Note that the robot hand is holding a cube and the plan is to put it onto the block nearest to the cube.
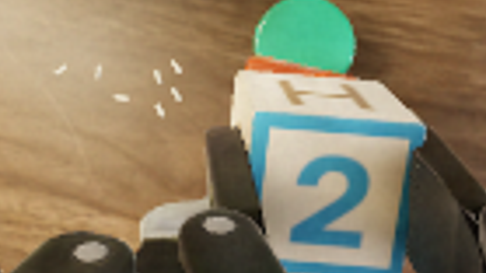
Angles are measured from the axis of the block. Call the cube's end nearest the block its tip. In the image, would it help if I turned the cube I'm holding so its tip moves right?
Yes
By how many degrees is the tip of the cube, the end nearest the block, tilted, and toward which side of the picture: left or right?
8° to the left
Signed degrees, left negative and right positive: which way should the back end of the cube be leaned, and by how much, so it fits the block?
-8°
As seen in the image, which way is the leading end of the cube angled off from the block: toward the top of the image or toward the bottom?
top
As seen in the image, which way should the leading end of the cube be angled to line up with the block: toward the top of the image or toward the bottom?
bottom
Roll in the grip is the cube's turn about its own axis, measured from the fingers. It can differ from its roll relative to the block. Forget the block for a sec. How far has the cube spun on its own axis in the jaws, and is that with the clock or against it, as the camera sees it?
7 degrees with the clock
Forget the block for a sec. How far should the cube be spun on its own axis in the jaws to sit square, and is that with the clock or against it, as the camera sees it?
7 degrees against the clock
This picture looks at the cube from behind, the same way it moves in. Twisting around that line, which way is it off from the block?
Counterclockwise.
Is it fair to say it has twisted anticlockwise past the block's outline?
Yes
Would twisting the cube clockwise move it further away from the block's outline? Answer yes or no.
No
